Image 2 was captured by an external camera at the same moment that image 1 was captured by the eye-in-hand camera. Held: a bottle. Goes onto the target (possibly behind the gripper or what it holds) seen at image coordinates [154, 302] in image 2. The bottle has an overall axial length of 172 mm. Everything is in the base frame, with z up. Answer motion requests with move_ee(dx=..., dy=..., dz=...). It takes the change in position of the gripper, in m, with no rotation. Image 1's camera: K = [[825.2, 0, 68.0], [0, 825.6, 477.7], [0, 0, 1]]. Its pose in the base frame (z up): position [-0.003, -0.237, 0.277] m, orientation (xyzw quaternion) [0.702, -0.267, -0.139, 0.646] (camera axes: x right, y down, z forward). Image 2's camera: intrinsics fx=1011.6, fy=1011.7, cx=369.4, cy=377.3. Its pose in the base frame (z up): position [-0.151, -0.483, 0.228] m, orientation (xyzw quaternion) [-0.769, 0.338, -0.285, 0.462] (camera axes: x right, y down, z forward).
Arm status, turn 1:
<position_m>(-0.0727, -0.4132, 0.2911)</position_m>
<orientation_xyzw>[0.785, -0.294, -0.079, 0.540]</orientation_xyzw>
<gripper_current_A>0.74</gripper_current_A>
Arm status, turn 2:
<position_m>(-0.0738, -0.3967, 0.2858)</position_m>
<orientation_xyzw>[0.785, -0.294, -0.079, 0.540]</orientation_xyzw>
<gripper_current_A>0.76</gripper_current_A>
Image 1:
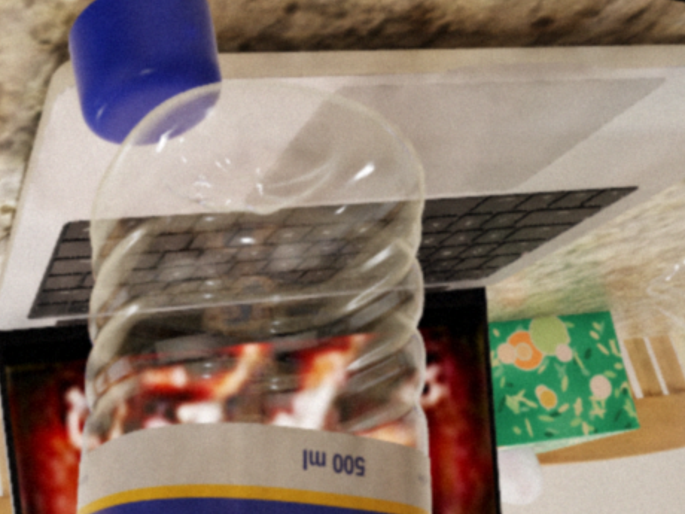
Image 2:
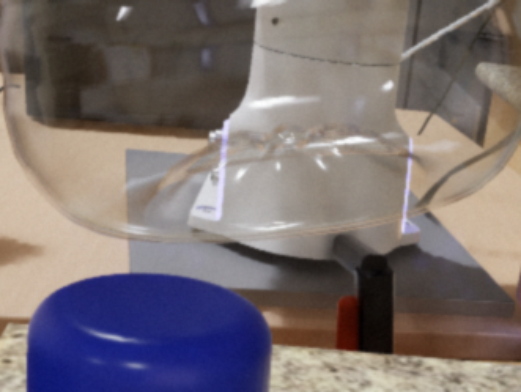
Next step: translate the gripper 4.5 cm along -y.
move_ee(dx=0.0000, dy=-0.0450, dz=0.0000)
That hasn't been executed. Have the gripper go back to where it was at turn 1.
move_ee(dx=0.0011, dy=-0.0165, dz=0.0053)
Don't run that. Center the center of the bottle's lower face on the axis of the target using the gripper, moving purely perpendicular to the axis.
move_ee(dx=-0.0161, dy=0.0067, dz=0.0000)
